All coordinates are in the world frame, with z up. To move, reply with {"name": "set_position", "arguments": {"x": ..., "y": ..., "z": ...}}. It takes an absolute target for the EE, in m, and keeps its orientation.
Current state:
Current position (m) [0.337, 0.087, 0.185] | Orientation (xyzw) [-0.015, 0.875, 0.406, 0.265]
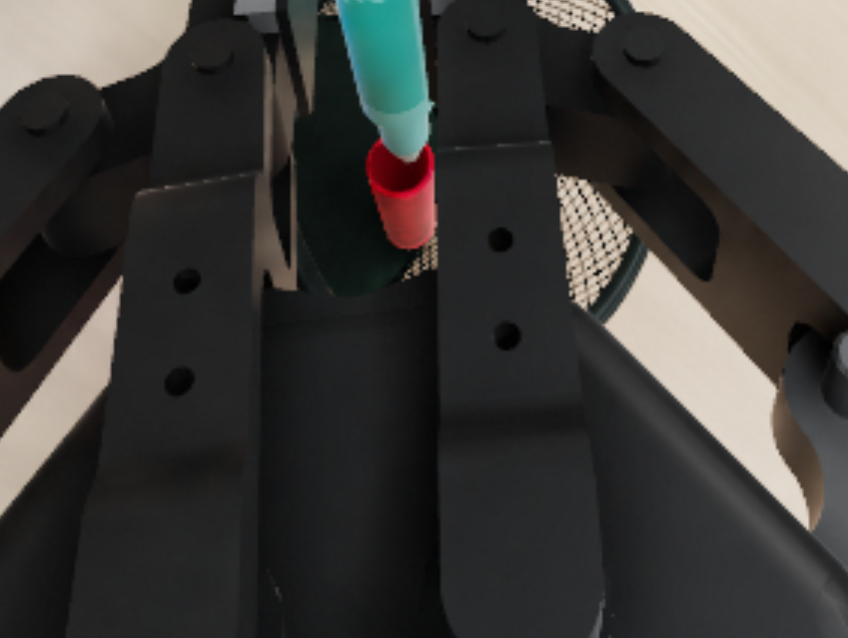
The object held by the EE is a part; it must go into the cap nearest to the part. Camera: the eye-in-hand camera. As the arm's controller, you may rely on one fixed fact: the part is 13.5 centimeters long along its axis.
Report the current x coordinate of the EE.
0.337 m
